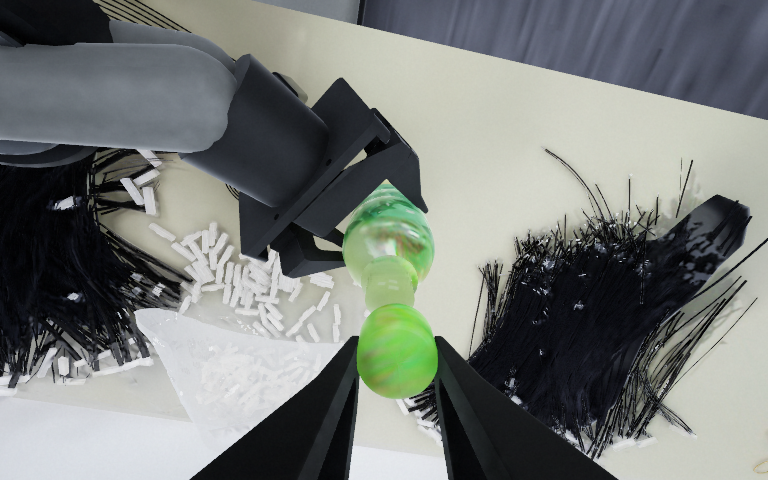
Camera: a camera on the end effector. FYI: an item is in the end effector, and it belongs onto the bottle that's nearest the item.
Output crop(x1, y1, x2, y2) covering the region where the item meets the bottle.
crop(330, 230, 500, 400)
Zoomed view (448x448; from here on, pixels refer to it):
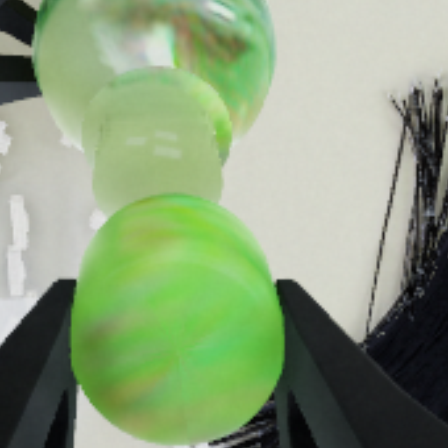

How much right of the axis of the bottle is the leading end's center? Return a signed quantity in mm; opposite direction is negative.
+2.4

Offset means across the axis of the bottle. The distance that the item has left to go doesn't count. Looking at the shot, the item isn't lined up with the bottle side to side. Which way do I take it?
Left

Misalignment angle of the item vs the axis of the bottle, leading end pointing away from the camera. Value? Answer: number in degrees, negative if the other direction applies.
+15

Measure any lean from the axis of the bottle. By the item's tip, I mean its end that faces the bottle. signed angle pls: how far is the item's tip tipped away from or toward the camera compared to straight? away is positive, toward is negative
+15°

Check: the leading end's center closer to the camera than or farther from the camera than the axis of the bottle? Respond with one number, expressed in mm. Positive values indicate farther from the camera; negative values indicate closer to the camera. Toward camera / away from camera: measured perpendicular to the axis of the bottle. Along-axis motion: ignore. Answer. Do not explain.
+2.9
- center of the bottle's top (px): (157, 185)
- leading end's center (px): (174, 282)
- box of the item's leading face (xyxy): [79, 191, 268, 371]
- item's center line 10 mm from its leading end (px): (175, 314)
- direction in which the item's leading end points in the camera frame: [0.02, -0.12, 0.99]
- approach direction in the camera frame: [0.02, -0.38, 0.93]
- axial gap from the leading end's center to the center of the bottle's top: 22.9 mm
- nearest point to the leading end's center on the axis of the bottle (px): (158, 268)
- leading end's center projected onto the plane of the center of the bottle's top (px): (171, 198)
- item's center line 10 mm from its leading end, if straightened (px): (175, 330)
